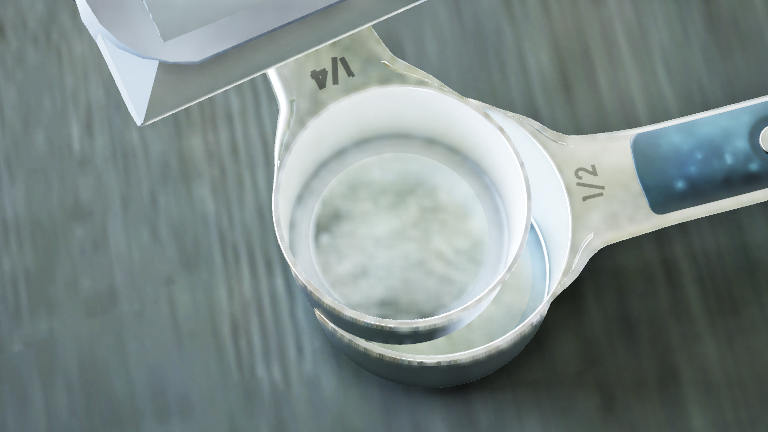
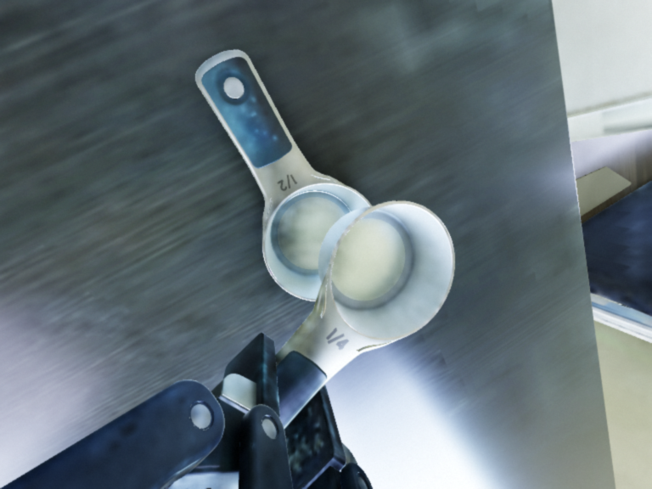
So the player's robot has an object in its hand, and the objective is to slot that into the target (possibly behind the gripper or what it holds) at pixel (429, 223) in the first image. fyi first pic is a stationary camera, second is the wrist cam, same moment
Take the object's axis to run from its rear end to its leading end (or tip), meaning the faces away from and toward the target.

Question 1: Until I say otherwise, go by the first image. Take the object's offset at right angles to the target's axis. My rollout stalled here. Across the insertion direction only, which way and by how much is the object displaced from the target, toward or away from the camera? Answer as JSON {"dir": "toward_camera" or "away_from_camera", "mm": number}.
{"dir": "toward_camera", "mm": 14.4}
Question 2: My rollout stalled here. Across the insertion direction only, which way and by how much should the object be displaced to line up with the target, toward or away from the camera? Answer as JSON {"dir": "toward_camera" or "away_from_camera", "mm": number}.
{"dir": "away_from_camera", "mm": 14.4}
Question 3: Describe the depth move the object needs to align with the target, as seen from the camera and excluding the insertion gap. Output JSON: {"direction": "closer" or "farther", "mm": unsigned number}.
{"direction": "farther", "mm": 14.4}
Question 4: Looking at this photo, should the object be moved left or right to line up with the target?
It should be moved right.
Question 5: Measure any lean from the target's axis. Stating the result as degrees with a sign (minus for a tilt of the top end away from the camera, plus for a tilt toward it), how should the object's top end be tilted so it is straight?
-4.1°
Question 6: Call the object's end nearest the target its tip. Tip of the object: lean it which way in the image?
Right
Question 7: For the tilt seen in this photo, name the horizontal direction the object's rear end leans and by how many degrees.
Right, 2.7°
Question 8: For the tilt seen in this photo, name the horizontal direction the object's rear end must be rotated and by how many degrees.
Left, 2.7°
